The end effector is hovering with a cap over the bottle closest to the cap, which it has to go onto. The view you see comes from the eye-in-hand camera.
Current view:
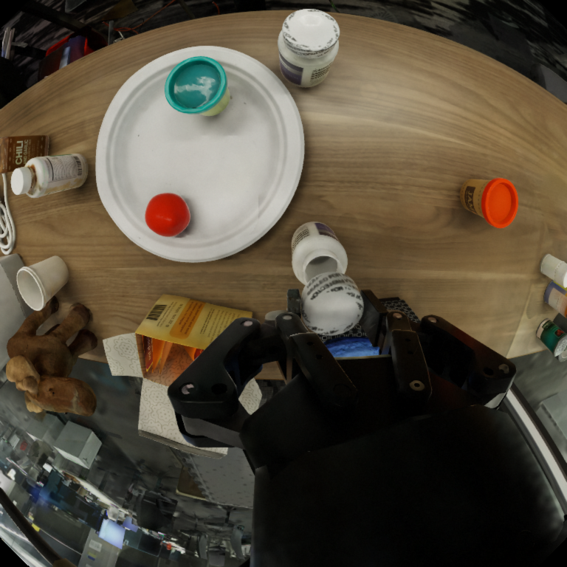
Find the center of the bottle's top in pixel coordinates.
(323, 273)
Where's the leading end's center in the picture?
(330, 296)
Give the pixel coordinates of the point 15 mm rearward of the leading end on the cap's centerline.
(333, 310)
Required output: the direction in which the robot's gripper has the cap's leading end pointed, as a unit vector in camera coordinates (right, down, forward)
[-0.01, -0.54, 0.84]
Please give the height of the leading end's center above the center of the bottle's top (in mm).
29.9 mm
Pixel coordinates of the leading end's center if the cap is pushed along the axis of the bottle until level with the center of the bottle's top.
(324, 277)
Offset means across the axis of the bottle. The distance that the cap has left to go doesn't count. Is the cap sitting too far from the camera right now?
Yes
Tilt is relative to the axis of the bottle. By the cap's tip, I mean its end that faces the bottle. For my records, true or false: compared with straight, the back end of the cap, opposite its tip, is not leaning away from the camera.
False
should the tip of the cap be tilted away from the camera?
yes
